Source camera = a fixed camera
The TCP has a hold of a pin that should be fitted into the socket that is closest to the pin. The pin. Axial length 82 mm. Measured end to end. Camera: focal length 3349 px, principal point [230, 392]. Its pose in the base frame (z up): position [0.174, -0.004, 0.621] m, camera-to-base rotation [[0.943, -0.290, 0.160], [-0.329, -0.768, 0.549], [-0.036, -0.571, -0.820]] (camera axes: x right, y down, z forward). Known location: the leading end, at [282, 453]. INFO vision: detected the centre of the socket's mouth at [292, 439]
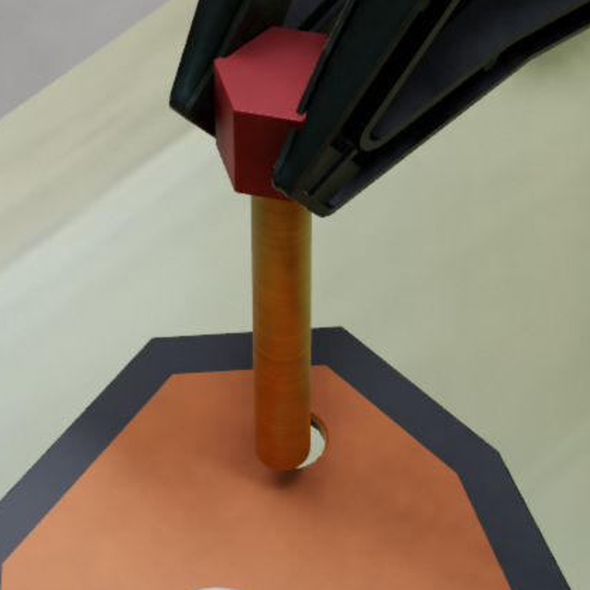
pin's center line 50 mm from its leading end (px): [281, 234]
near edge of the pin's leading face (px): [283, 476]
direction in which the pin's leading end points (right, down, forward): [0.02, 0.59, 0.80]
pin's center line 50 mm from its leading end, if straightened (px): [273, 242]
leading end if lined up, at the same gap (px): [292, 424]
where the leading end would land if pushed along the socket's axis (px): [283, 467]
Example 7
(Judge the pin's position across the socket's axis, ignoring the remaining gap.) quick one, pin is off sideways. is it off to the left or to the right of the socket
to the left
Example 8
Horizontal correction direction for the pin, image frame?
right
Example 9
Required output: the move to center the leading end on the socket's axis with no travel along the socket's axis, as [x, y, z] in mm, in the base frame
[3.0, 4.2, 0.0]
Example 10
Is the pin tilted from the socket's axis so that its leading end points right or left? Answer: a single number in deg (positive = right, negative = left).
-1
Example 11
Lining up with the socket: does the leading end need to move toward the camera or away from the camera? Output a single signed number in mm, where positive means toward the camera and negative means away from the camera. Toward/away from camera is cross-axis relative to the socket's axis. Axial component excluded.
-5.0
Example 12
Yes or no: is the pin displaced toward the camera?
Yes
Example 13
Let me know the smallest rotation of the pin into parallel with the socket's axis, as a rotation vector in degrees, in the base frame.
[1, -2, 0]
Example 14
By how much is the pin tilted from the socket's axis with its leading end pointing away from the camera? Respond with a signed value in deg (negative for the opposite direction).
-2
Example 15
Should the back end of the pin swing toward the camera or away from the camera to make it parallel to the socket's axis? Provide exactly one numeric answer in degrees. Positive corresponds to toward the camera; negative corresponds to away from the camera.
2
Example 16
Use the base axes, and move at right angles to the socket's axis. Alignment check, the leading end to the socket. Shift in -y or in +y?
+y
